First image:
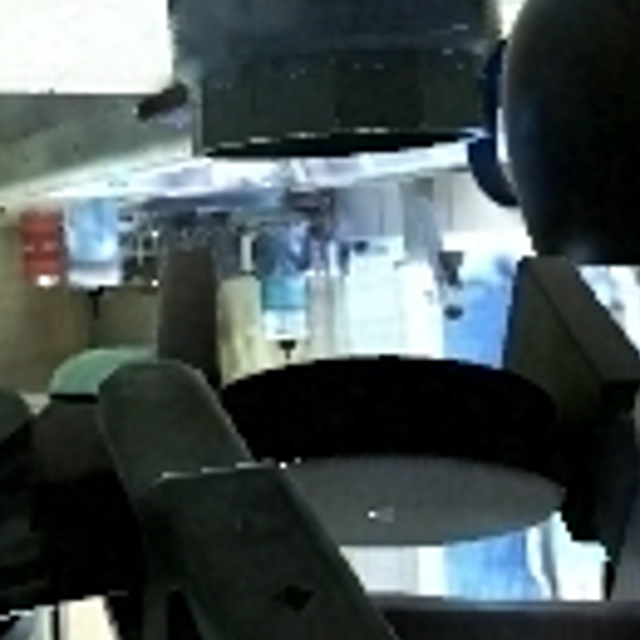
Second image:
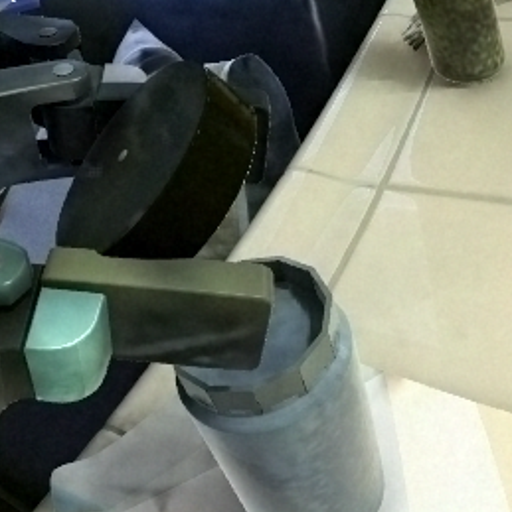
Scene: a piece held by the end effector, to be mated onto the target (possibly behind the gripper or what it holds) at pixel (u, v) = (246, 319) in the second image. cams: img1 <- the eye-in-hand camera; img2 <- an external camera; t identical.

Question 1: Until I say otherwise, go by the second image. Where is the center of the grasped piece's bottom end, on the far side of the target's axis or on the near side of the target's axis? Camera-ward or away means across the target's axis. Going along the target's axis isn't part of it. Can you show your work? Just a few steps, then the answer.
The second image: leading end at (174,192), target at (246,319)
The first image: leading end at (374,416), target at (339,146)
Let g be the gap along the axis, d the offset away from the second image's camera, and s the offset to the right in the second image
s ≈ -2.0 mm
In the second image it looks 26.8 mm out along the axis: 0.71 g + 0.7 d + 0.01 s = 26.8
In the first image it looks 34.7 mm out along the axis: 1.0 g - 0.02 d + 0.09 s = 34.7
Solving: g = 34.9 mm, d = 2.9 mm
Answer: far side
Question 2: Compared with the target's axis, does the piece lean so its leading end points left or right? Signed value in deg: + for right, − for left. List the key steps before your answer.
Leading end at (174,192)
10 mm back along its center line: (133,163)
If it were straight, that would be at (152,150)
The difference has a component of 23.7 px left
At about 5.5 px/mm, that's 23.7 / 5.5 = 4.3 mm
Its tail end leans asin(4.3 / 10) = 25° that way, so its leading end points right
Answer: +25
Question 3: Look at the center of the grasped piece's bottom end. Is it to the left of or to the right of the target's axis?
left
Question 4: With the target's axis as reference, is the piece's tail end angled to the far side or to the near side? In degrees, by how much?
5° to the far side
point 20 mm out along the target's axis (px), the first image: (349,298)
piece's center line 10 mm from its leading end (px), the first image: (378,493)
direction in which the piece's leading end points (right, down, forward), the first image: [0.03, -0.90, 0.44]
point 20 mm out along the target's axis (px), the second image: (216,252)
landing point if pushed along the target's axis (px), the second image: (234,314)
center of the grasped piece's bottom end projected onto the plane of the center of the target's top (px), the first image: (356,143)
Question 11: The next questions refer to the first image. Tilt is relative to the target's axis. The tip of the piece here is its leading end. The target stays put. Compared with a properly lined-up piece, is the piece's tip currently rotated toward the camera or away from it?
The tip is rotated 26° away from the camera.
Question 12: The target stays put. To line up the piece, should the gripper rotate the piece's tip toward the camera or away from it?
Rotate the tip 26° toward the camera.
